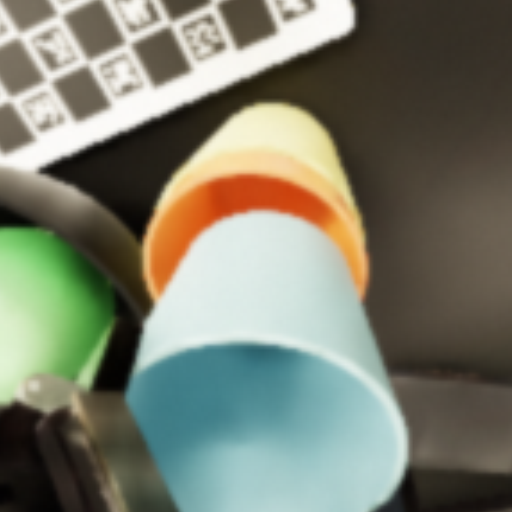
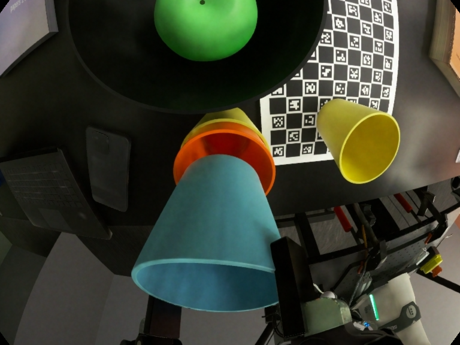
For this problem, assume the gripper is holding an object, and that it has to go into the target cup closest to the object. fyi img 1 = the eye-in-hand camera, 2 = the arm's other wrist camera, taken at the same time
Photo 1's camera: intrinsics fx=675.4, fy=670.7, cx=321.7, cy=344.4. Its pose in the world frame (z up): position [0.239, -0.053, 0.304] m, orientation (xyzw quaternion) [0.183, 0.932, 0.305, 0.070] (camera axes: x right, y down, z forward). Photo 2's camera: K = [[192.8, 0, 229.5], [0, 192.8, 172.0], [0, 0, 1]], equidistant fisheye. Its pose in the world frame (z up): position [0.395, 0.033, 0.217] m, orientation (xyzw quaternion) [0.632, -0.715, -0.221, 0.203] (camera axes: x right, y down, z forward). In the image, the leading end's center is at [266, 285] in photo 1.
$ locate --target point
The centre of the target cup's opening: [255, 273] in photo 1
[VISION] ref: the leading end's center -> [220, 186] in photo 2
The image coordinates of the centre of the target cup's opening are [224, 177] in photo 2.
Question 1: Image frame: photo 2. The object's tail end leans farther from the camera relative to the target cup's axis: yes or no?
yes
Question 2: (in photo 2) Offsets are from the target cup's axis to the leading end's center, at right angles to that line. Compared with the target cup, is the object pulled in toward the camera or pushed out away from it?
Pushed out
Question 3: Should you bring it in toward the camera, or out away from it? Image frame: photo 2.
In toward the camera
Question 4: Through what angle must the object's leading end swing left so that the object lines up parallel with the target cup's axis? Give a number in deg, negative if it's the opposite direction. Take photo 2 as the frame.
1
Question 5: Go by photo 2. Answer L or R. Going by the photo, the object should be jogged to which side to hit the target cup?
R
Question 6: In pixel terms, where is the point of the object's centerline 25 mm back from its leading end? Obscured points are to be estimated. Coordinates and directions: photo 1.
[262, 328]
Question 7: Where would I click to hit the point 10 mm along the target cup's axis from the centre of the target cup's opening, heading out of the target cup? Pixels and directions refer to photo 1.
[252, 289]
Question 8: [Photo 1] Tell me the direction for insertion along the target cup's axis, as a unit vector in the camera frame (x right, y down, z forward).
[0.02, -0.59, 0.80]
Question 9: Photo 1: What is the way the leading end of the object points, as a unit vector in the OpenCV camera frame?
[-0.02, -0.61, 0.79]
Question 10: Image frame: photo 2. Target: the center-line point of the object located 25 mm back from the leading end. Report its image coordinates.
[218, 211]
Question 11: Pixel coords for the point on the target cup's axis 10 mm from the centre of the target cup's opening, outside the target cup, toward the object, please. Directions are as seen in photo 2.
[223, 186]
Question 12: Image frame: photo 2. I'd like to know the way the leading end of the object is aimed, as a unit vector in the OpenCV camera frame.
[0.02, -0.60, 0.80]
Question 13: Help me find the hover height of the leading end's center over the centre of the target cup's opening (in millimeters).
6
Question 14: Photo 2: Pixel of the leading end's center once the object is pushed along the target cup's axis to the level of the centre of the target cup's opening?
[221, 181]
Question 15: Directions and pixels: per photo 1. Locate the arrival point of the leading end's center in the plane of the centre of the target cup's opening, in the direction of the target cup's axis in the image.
[268, 277]
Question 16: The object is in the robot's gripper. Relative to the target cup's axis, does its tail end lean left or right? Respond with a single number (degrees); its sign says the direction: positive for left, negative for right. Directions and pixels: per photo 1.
-2
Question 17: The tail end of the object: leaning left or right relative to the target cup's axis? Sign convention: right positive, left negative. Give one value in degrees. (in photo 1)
2
